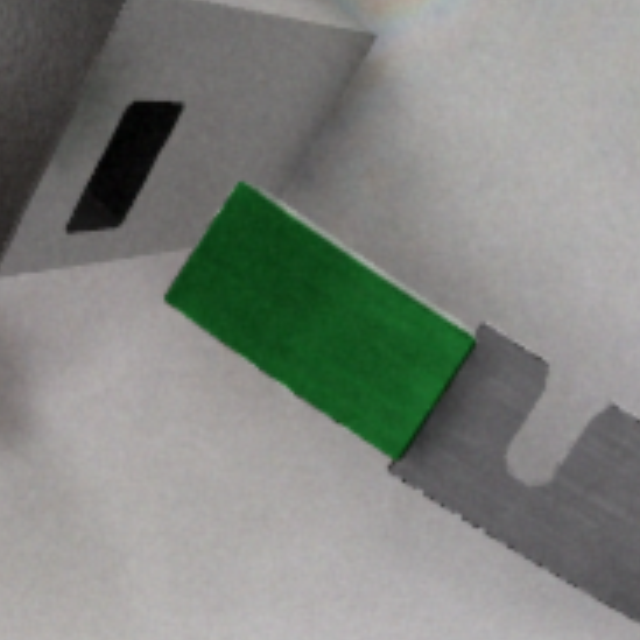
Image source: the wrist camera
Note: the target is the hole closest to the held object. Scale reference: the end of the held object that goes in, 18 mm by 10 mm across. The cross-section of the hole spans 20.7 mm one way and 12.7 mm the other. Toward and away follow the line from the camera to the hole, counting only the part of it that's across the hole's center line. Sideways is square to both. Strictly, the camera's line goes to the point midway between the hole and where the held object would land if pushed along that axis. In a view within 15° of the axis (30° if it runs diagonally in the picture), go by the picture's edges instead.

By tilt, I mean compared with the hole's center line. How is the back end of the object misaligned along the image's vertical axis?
Tilted up
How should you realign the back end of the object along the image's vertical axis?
Tilt it down
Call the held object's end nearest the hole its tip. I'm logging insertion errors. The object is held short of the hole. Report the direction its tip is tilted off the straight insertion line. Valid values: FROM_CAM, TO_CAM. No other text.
TO_CAM
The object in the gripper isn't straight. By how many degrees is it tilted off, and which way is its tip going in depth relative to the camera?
9°, tip toward the camera
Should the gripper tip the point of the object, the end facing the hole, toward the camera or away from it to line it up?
Away from it
